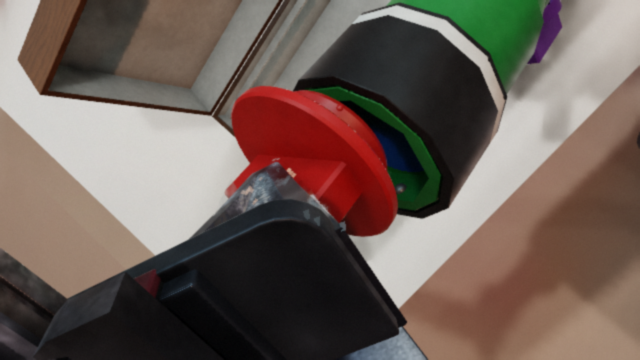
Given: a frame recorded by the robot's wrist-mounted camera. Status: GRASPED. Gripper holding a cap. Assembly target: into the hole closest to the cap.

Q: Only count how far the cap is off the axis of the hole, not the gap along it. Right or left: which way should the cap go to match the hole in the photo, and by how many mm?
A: Right, 10.0 mm

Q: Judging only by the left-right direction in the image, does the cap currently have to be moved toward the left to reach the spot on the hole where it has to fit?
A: No

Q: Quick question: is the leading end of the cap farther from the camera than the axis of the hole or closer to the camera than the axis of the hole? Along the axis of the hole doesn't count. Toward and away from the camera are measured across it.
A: Closer

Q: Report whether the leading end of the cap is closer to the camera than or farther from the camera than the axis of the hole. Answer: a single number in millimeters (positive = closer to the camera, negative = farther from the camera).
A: 2.4

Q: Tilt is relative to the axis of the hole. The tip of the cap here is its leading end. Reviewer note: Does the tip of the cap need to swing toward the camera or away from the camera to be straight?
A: The tip needs to swing 2° toward the camera.
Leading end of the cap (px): (332, 141)
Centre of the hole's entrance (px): (363, 153)
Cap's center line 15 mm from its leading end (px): (304, 175)
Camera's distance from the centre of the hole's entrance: 14.9 cm
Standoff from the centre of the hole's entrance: 5.0 mm
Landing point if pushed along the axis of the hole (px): (341, 130)
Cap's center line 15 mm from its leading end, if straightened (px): (303, 175)
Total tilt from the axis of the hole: 2 degrees
